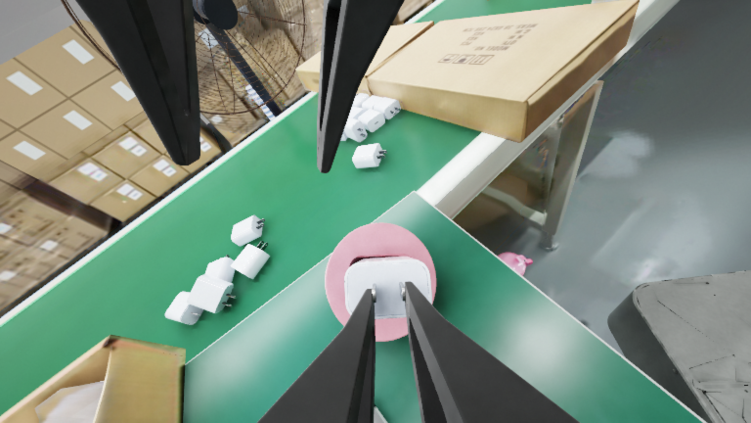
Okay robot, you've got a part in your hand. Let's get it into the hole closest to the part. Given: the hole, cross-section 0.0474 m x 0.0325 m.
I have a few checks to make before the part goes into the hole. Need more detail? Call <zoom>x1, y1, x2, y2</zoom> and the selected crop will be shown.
<zoom>290, 210, 480, 400</zoom>
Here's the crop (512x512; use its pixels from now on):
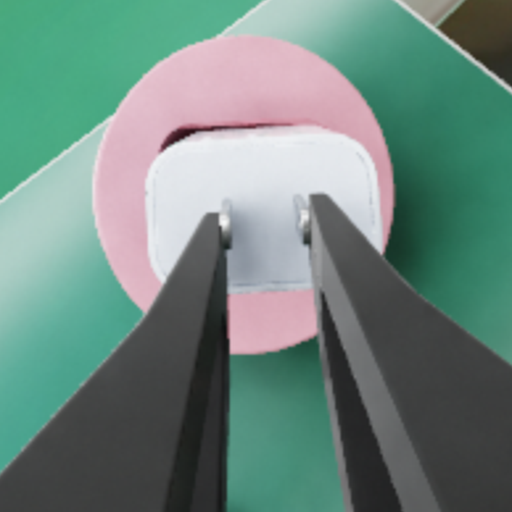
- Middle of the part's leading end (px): [259, 184]
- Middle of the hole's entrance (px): [252, 185]
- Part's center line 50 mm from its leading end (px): [264, 221]
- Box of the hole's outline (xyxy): [155, 115, 347, 263]
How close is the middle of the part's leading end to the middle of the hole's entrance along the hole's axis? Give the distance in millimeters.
Can't tell exactly from nearly end-on: probably 0 to 10 mm. A side view would help.
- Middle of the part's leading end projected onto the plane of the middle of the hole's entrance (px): [252, 184]
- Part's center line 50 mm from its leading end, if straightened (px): [335, 186]
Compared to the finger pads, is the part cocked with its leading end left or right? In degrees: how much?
0°
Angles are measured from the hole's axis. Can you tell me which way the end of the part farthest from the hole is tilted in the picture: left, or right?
Left
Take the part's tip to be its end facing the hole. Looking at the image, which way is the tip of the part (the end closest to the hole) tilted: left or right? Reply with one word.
right
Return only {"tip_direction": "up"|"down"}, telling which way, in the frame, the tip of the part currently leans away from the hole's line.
{"tip_direction": "up"}
